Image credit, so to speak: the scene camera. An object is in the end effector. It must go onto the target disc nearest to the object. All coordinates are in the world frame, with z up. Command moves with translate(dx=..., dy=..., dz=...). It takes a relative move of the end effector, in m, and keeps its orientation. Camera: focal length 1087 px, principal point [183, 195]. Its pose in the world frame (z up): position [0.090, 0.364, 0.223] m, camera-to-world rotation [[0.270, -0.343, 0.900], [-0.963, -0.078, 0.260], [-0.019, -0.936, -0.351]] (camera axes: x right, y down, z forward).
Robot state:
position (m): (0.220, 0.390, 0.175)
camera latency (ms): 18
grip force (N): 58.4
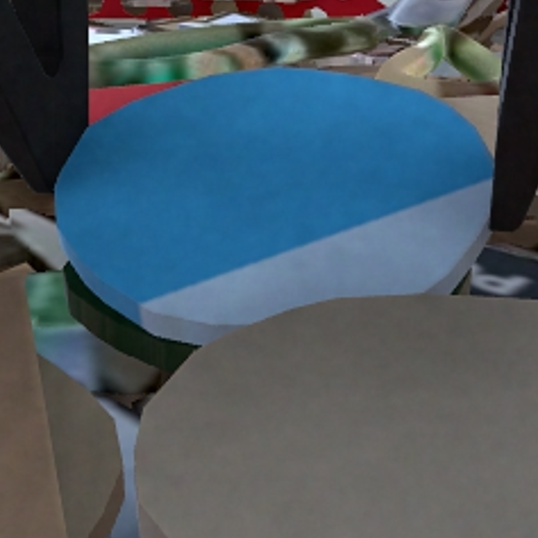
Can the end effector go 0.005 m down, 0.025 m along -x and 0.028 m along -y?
translate(dx=-0.025, dy=-0.028, dz=-0.005)
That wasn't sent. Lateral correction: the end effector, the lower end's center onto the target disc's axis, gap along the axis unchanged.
translate(dx=-0.001, dy=0.000, dz=0.000)
